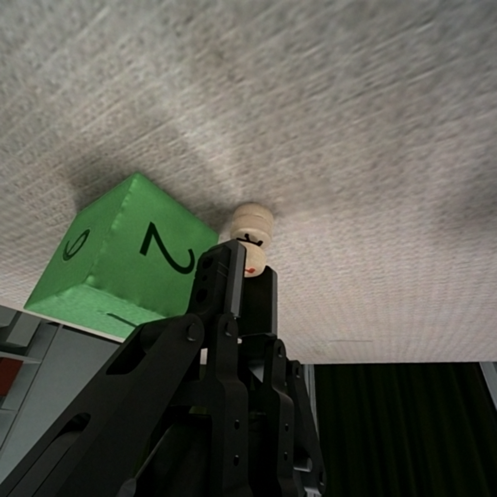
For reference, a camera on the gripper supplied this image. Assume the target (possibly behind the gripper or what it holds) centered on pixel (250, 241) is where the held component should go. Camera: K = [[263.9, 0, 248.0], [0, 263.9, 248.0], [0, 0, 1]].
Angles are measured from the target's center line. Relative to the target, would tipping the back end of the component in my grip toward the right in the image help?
Yes
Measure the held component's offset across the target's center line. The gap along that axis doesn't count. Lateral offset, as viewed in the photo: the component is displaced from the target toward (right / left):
Left
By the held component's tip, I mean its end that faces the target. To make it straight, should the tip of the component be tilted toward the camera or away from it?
The tip should be tilted 3° away from the camera.
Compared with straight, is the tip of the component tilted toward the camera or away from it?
The tip is tilted 3° toward the camera.
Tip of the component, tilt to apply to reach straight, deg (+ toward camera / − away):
-3°
